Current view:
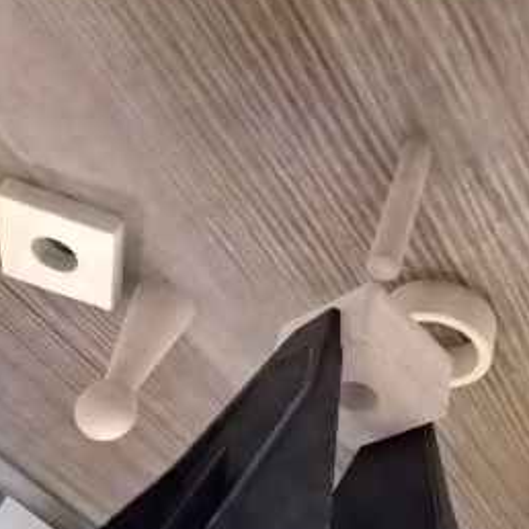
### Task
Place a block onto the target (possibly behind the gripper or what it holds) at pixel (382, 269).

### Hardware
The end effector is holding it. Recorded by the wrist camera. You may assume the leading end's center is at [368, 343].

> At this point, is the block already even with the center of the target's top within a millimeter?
no
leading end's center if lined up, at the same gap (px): [359, 347]

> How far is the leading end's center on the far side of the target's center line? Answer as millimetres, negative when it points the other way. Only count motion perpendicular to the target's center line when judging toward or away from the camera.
-2.3

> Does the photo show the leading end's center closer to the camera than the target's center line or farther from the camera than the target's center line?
closer

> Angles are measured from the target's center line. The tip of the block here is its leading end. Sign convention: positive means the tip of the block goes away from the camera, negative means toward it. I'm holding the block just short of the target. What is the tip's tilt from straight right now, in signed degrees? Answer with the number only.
3
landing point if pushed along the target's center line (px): [390, 265]

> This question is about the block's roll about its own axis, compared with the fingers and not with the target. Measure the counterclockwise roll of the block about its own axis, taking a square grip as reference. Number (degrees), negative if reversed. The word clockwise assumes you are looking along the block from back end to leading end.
2
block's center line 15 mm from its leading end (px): [357, 395]

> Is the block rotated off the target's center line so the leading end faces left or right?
left

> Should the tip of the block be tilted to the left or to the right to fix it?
The tip should be tilted to the right.
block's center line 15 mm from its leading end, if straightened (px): [353, 397]
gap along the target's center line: 25.2 mm

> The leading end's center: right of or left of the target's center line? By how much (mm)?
right, 1.7 mm

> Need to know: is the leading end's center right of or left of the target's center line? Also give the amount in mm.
right, 1.7 mm
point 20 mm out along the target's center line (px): [364, 329]
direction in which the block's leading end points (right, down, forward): [0.13, -0.65, 0.75]
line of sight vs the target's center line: 48°
